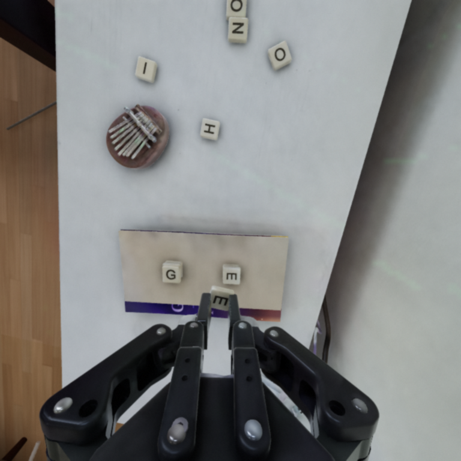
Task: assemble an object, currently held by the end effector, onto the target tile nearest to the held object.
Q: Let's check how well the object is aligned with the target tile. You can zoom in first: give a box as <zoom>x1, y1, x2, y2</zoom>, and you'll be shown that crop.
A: <zoom>190, 240, 290, 340</zoom>
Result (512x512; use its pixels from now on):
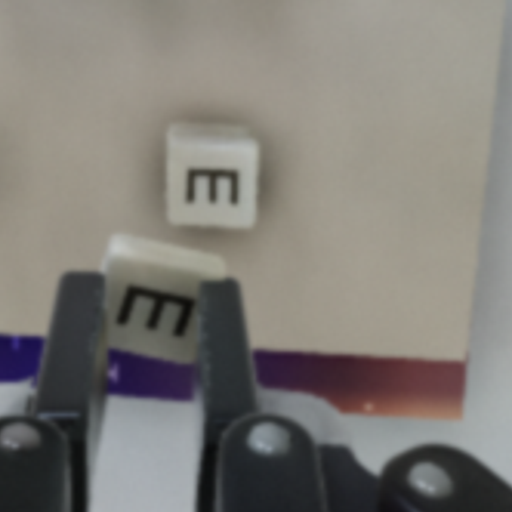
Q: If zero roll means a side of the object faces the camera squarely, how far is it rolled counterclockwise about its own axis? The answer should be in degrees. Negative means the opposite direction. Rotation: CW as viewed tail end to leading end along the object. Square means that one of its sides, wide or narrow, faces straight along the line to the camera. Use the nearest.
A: -14
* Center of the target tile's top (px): [212, 186]
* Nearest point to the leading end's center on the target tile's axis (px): [197, 327]
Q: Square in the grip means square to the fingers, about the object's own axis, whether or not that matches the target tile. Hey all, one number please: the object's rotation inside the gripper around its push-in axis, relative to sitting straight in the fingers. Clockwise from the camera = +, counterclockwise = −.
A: 13°
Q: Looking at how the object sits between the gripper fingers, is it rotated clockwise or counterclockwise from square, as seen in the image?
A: Clockwise
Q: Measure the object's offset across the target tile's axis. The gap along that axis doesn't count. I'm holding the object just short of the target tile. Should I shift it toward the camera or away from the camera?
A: I should shift it away from the camera.
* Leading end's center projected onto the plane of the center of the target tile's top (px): [179, 157]
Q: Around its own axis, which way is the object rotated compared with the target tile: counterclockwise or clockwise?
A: Clockwise
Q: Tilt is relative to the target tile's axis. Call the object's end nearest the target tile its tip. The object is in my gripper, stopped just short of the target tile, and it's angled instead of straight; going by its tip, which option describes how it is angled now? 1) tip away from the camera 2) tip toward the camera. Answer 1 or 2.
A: 2
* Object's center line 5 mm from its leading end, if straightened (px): [151, 306]
